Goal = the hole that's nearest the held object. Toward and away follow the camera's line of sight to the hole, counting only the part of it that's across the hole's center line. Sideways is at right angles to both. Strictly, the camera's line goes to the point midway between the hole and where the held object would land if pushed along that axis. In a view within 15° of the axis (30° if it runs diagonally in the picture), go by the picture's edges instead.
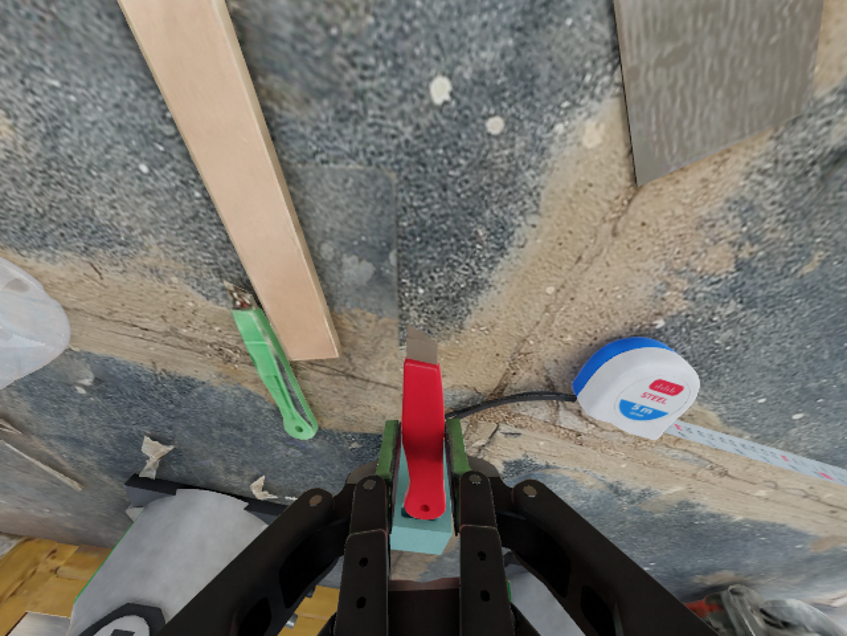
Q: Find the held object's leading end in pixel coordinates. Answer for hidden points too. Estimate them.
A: (425, 514)
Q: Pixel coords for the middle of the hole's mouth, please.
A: (420, 511)
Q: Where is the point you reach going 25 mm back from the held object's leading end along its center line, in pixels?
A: (424, 490)
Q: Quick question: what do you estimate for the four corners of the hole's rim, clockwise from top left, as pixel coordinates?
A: (401, 501), (439, 506), (440, 521), (400, 516)
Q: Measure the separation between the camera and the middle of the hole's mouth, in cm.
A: 23.3 cm
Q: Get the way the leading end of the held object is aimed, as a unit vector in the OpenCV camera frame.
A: [0.02, 0.89, 0.46]
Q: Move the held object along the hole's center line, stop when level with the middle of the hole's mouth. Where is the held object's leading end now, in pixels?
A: (421, 523)
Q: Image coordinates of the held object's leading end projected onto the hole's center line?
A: (424, 502)
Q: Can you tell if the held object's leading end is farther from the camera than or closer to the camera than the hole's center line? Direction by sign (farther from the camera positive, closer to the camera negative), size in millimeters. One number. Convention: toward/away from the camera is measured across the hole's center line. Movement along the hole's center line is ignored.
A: -6.3
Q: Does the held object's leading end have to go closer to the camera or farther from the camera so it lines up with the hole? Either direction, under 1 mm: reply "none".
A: Farther
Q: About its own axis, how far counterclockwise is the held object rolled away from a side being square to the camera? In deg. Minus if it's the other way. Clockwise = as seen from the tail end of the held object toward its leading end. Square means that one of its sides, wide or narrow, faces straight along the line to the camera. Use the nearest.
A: -5
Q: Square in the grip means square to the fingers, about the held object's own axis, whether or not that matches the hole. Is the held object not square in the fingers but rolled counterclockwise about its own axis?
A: No
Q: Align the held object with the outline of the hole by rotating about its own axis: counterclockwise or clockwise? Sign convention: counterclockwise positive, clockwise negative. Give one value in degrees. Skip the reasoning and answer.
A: 2
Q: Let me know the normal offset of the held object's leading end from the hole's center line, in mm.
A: 7.1
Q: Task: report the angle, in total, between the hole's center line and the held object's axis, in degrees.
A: 13
